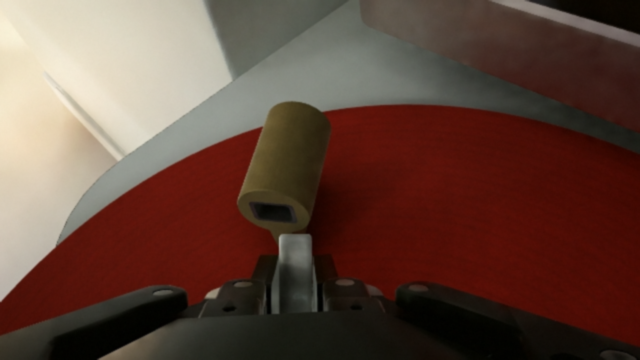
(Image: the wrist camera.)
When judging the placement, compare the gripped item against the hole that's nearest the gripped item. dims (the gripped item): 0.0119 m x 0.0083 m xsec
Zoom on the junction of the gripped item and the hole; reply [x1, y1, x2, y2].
[210, 160, 390, 340]
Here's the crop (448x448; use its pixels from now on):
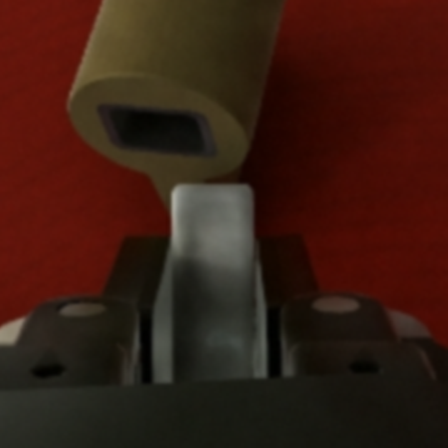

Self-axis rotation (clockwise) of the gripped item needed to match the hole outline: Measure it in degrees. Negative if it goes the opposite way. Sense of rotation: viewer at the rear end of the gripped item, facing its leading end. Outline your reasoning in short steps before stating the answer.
Across its leading end, its midline runs from (172, 192) to (251, 191)
Matched to the hole, that would run from (173, 195) to (251, 188)
So it's rolled about 11° clockwise
=> -11

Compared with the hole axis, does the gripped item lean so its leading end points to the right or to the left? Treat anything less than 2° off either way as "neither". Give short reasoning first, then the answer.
Leading end at (212, 191)
20 mm back along its center line: (212, 322)
If it were straight, that would be at (181, 314)
The difference has a component of 32.9 px to the right
At about 7.06 px/mm, that's 32.9 / 7.06 = 4.7 mm
Its rear end leans asin(4.7 / 20) = 14° that way, so its leading end points to the left
=> Left

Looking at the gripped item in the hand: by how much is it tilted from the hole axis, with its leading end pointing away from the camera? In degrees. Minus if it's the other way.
-5

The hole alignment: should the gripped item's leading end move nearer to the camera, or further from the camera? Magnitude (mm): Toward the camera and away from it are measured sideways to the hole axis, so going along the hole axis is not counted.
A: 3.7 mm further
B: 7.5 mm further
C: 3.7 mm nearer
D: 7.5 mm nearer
D

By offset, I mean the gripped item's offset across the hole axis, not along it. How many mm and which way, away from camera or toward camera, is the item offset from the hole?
7.5 mm away from the camera.

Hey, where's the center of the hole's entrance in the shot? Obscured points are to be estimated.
(157, 131)

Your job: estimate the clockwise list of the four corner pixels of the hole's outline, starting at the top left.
(106, 108), (196, 115), (208, 153), (121, 145)

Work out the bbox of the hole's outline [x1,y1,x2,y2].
[106, 108, 208, 153]

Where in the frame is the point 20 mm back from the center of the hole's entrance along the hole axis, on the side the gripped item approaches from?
(122, 252)

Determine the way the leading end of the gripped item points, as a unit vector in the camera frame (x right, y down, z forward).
[-0.03, -0.87, 0.49]

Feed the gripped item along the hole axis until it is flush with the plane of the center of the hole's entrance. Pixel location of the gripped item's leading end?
(217, 173)

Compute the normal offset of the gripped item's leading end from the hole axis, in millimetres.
12.6 mm
